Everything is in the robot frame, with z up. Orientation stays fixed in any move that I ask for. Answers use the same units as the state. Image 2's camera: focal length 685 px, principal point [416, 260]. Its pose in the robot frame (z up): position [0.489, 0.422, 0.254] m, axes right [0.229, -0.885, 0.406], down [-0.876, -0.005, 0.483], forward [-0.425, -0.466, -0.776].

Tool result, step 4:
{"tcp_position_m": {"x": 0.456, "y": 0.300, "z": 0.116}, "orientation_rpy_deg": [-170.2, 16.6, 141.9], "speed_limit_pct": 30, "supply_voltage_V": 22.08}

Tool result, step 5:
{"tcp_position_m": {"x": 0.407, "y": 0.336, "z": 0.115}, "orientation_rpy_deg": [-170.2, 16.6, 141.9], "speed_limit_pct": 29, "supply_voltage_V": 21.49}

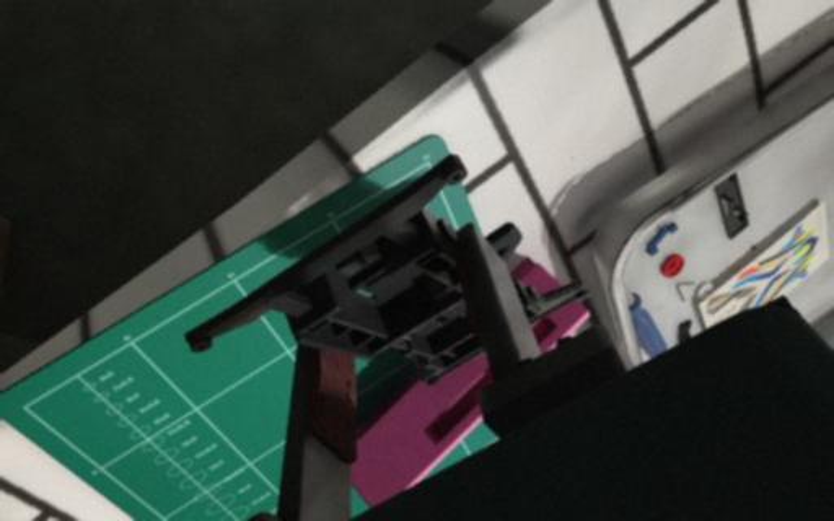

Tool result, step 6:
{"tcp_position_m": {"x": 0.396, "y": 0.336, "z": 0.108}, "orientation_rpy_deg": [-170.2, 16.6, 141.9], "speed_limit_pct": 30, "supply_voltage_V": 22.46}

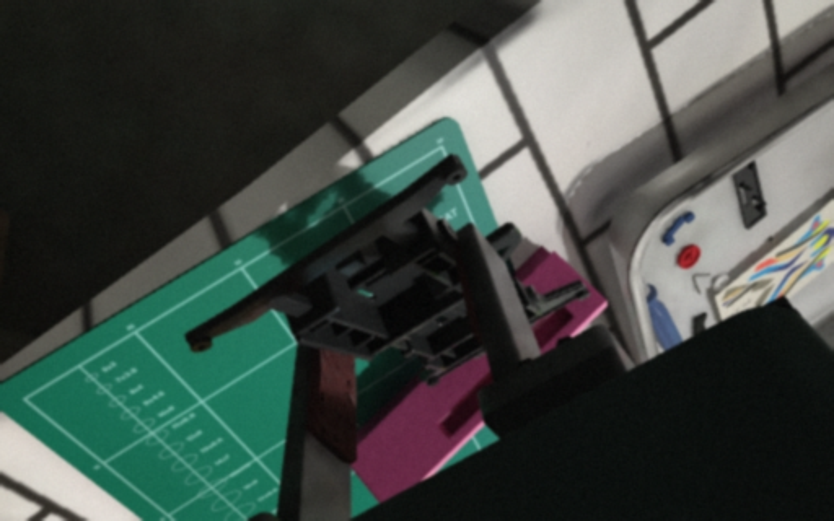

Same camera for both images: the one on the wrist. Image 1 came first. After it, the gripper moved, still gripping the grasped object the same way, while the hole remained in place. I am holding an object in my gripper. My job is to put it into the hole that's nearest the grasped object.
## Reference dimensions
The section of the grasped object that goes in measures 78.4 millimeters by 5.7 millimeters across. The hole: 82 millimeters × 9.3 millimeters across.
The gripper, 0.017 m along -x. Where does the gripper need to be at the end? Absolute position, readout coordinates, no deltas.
{"x": 0.379, "y": 0.336, "z": 0.108}
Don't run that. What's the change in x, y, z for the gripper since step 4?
{"x": -0.060, "y": 0.036, "z": -0.008}
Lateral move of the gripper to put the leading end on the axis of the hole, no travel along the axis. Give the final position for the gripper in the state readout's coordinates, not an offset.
{"x": 0.383, "y": 0.342, "z": 0.112}
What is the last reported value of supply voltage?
22.46 V
